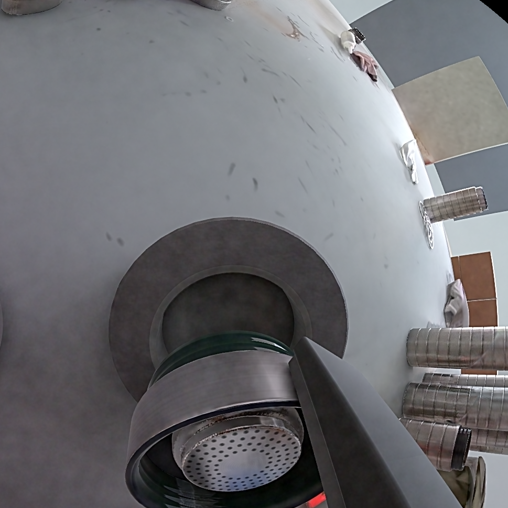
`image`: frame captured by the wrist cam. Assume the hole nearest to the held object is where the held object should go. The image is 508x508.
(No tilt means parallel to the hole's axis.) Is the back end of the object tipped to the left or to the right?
right

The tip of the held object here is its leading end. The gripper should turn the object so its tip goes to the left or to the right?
So the tip goes to the right.

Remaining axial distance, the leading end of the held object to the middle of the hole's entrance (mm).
14.8 mm

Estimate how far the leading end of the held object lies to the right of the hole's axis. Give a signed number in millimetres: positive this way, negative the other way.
-4.5

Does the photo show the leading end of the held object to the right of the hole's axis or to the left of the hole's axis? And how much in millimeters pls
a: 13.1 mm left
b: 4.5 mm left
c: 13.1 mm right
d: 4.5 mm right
b

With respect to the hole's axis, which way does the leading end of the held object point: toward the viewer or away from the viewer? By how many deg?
8° toward

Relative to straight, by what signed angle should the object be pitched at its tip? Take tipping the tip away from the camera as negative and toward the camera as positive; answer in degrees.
-8°

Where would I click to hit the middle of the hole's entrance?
(232, 348)

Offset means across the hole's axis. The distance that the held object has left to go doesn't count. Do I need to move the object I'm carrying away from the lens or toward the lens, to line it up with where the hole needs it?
I need to move it toward the lens.

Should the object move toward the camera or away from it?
toward

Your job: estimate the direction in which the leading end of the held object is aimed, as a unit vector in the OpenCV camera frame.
[-0.17, -0.47, 0.87]

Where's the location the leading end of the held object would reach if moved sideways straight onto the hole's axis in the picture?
(236, 367)

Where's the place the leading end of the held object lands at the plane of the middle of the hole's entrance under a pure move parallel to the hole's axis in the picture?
(226, 377)

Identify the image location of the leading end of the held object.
(228, 398)
